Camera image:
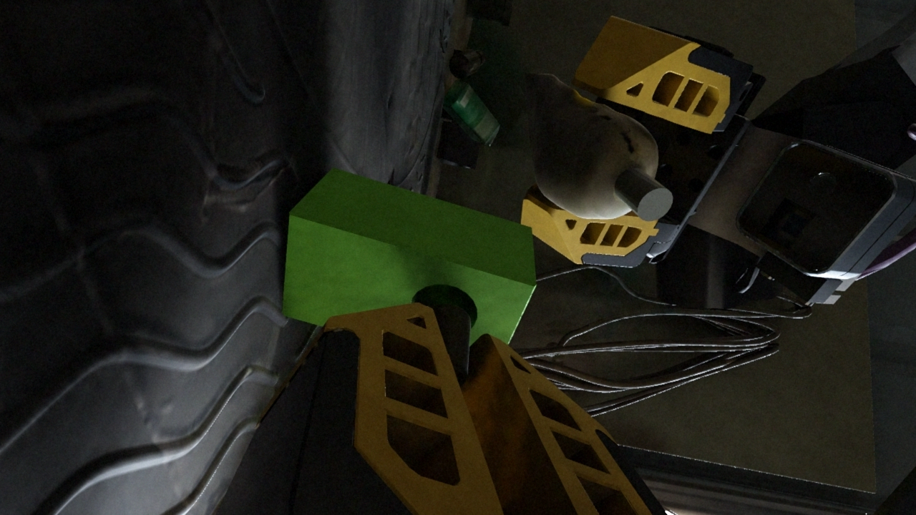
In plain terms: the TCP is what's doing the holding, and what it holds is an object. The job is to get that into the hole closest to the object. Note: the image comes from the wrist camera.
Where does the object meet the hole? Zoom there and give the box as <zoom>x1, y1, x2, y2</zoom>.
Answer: <zoom>380, 260, 520, 400</zoom>
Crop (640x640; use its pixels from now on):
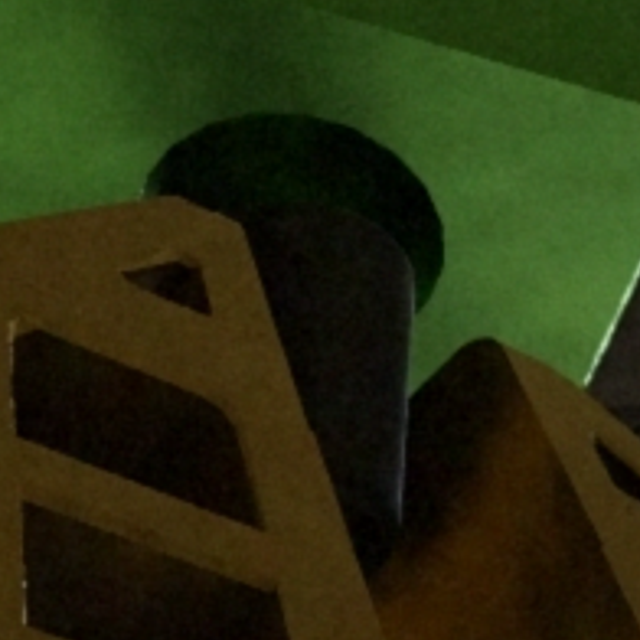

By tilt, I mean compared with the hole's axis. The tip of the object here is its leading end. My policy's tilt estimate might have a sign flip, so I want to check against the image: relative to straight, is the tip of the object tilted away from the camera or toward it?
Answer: The tip is tilted toward the camera.

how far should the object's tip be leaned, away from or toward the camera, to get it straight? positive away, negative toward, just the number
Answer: +8°

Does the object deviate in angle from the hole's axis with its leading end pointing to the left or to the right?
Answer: Left

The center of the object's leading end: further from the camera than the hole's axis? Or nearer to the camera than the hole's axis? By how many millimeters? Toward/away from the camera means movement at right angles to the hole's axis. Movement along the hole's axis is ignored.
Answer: 0.7 mm nearer

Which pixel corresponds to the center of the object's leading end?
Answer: x=297, y=277

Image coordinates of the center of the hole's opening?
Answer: x=288, y=240

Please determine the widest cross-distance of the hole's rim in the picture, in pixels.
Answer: 314

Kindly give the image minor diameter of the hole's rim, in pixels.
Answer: 242

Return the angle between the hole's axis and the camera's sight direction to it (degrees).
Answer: 40

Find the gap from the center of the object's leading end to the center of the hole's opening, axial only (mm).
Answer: 4.0

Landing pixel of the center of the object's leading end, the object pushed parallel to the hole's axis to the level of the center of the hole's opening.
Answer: x=305, y=235

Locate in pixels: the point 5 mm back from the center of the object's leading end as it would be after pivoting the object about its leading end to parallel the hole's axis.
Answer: x=285, y=334
